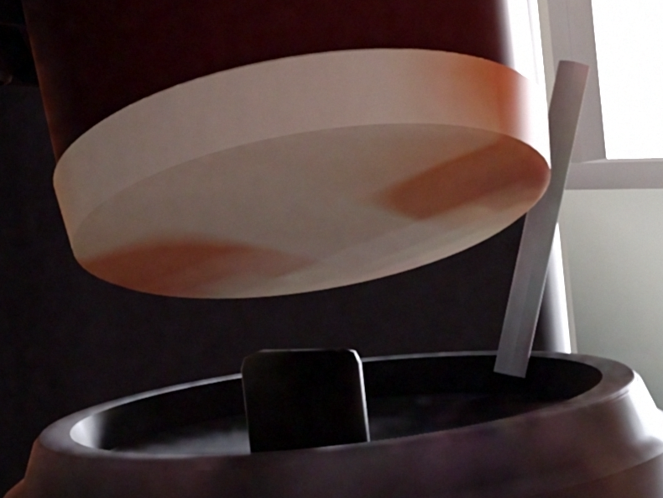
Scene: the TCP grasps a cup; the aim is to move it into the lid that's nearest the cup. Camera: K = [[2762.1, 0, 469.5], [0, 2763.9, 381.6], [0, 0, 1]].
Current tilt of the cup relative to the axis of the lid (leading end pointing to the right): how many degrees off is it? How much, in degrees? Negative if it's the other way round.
3.3

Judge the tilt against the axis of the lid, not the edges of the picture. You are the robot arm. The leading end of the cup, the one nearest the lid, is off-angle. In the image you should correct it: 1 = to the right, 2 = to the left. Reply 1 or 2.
2

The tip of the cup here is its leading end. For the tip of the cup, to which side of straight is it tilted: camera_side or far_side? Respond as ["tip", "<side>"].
["tip", "camera_side"]

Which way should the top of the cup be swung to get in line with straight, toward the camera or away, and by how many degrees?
Toward the camera, 23.4°
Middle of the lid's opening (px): (337, 401)
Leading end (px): (314, 221)
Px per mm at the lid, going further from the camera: 1.1
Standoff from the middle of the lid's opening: 24.2 mm
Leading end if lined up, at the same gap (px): (317, 221)
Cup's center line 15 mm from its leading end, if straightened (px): (301, 108)
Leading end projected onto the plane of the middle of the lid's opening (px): (334, 401)
